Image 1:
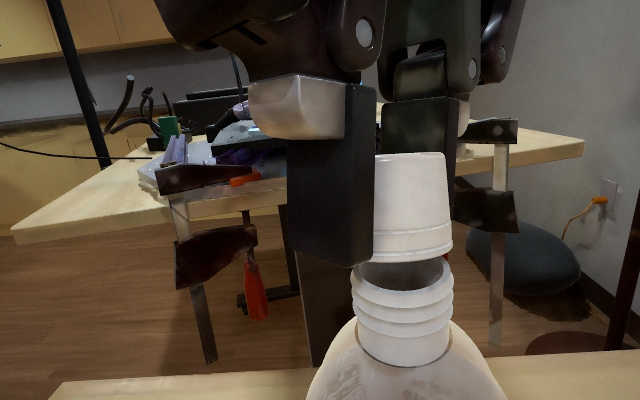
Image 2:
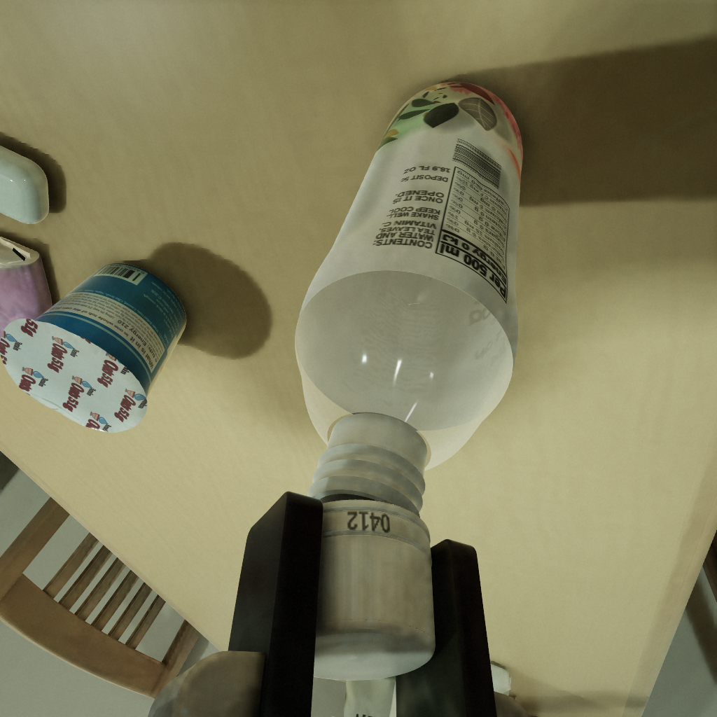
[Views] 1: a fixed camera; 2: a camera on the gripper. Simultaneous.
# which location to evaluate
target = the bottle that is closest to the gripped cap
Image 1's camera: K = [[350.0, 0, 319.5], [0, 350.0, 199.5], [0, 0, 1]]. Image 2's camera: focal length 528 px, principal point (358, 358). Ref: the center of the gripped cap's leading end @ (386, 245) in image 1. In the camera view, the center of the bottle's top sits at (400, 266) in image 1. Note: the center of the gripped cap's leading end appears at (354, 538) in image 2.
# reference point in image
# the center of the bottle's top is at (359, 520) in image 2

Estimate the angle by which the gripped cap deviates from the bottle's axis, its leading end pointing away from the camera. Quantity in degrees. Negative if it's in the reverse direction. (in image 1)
-14
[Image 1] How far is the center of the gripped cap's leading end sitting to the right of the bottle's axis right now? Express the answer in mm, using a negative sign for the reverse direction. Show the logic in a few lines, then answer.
Leading end at (386, 245), bottle at (400, 266)
Gap along the axis ≈ 6.1 mm
Pushed straight on, it lands at (387, 265)
Its miss has a component of 12.6 px to the left
Scale that way ≈ 3.84 px/mm
Offset = 12.6 / 3.84 = 3.3 mm
Answer: -3.3
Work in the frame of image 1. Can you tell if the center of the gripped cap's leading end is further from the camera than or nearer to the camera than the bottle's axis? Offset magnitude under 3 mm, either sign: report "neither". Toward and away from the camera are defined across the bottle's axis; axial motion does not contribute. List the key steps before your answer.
Image 1: leading end at (386, 245), bottle at (400, 266)
Image 2: leading end at (354, 538), bottle at (359, 520)
Let g be the gap along the axis, d the offset away from image 1's camera, and s the offset to the right in image 1
s ≈ -3.3 mm
In image 1 it looks 5.4 mm out along the axis: 0.85 g + 0.52 d + 0.01 s = 5.4
In image 2 it looks -0.2 mm across the axis (right is positive): 0.98 d + 0.21 s = -0.2
Solving: g = 6.1 mm, d = 0.5 mm
Answer: neither
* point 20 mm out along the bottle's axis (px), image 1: (397, 195)
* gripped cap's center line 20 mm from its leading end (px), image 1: (383, 168)
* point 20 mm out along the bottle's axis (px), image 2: (337, 609)
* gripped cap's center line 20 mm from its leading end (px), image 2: (355, 638)
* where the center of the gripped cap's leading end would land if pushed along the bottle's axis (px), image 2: (360, 513)
